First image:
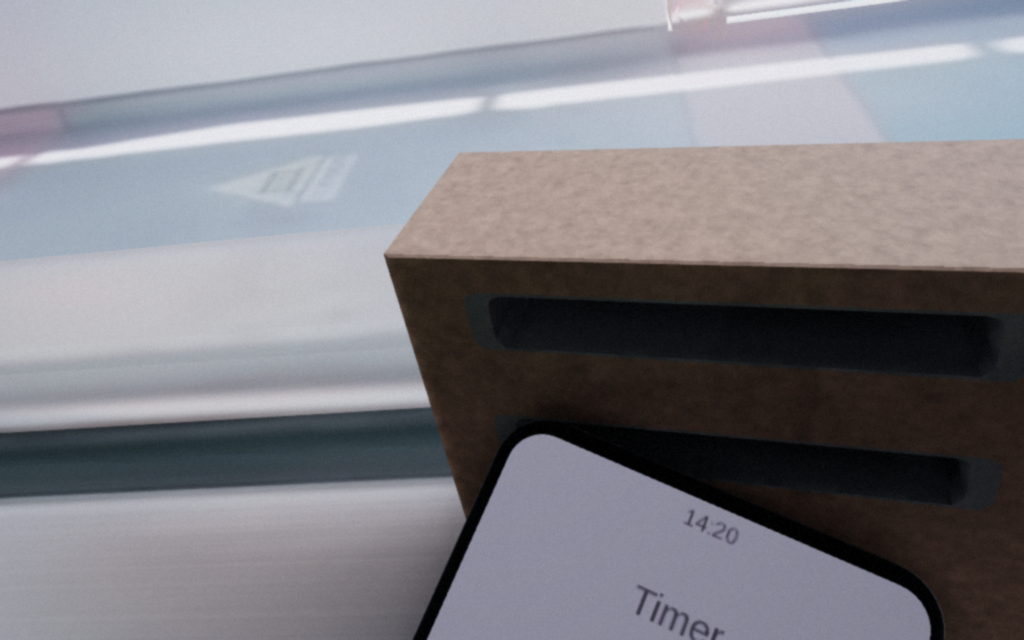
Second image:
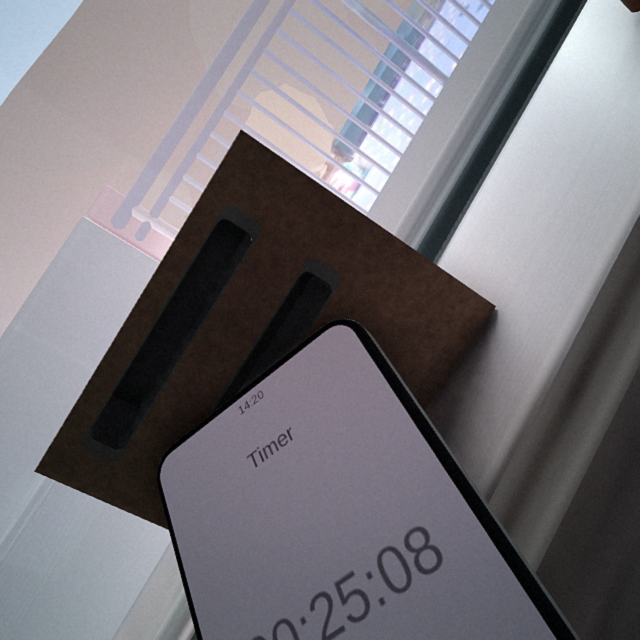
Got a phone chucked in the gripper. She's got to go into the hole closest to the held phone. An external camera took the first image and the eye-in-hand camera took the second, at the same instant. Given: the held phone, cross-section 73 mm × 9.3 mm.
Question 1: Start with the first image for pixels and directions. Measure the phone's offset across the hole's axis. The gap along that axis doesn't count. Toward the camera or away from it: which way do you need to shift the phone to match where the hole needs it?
Away
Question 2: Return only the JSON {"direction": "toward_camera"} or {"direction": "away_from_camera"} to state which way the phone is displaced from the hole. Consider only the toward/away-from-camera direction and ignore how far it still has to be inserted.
{"direction": "toward_camera"}
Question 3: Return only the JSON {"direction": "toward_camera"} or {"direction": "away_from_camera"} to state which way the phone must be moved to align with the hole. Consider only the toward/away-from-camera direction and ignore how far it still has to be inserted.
{"direction": "away_from_camera"}
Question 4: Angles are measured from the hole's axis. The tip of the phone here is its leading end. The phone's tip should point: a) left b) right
a
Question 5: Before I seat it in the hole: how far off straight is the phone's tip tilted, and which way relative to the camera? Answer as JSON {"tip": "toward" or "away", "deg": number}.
{"tip": "toward", "deg": 33.3}
